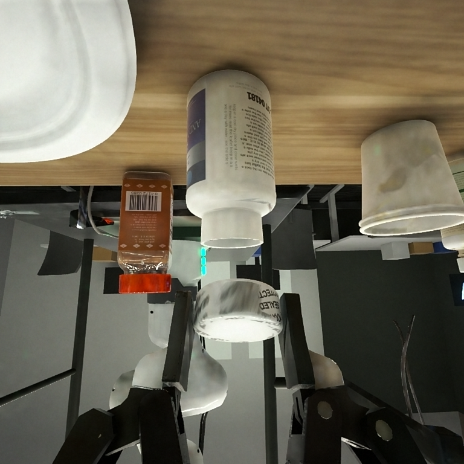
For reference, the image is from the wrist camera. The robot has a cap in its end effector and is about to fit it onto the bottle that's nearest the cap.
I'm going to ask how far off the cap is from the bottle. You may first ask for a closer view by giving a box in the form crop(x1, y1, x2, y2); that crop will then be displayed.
crop(180, 220, 310, 350)
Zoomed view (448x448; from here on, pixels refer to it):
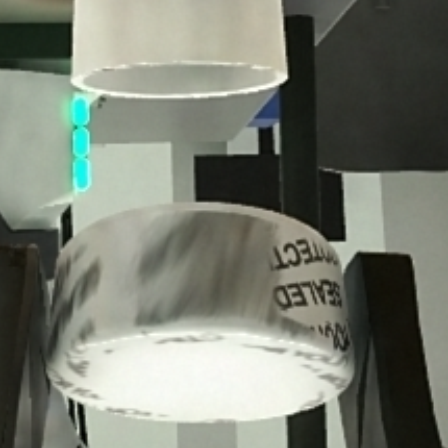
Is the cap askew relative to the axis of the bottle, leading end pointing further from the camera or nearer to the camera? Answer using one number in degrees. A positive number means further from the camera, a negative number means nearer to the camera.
+26
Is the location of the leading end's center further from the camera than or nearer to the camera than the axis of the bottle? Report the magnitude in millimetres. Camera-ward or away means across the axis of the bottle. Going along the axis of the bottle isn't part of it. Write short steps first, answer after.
Leading end at (197, 262), bottle at (179, 82)
Gap along the axis ≈ 25.5 mm
Pushed straight on, it lands at (193, 81)
Its miss has a component of 0.6 px nearer to the camera
Scale that way ≈ 1.1 px/mm
Offset = 0.6 / 1.1 = 0.5 mm
Final answer: 0.5 mm nearer
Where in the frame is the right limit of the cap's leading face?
(338, 262)
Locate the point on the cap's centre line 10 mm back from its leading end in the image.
(197, 333)
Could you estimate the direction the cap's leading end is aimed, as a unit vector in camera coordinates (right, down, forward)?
[0.01, -0.79, 0.61]
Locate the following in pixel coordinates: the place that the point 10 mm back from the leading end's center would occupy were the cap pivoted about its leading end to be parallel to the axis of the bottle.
(199, 337)
